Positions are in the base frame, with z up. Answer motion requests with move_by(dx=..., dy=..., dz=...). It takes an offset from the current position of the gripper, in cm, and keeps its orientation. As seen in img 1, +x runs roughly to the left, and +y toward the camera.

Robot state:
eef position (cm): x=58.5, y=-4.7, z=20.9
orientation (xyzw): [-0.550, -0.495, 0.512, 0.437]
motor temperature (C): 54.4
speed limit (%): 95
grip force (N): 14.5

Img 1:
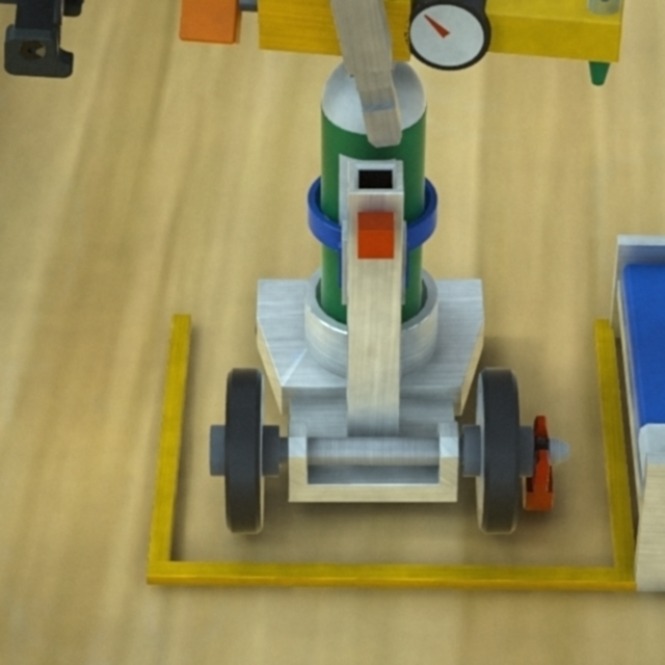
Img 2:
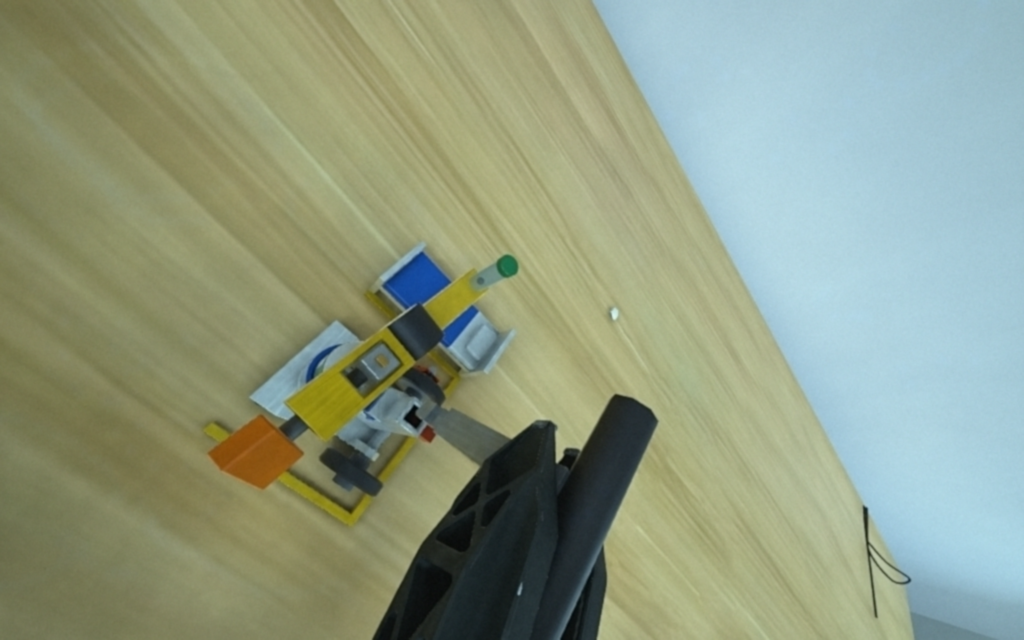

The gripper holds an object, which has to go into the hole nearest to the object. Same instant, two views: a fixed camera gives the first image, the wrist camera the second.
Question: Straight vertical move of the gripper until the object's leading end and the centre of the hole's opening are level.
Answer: move_by(dx=0.0, dy=0.0, dz=-1.1)
